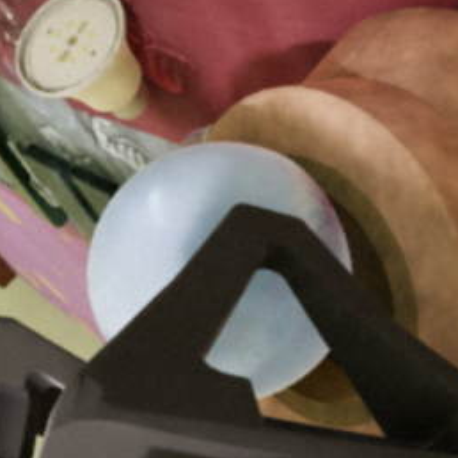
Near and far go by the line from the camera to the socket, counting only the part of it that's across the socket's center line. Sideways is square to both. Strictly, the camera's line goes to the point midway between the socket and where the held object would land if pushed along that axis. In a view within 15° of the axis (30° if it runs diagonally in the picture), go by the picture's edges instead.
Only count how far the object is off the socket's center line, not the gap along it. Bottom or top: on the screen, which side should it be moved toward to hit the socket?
bottom

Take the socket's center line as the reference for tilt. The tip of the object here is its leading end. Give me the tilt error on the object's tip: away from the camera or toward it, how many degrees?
Away from the camera, 6°

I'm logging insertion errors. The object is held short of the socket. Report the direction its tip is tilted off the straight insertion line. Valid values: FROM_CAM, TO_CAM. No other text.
FROM_CAM

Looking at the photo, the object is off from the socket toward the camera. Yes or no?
Yes

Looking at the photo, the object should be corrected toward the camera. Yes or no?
No
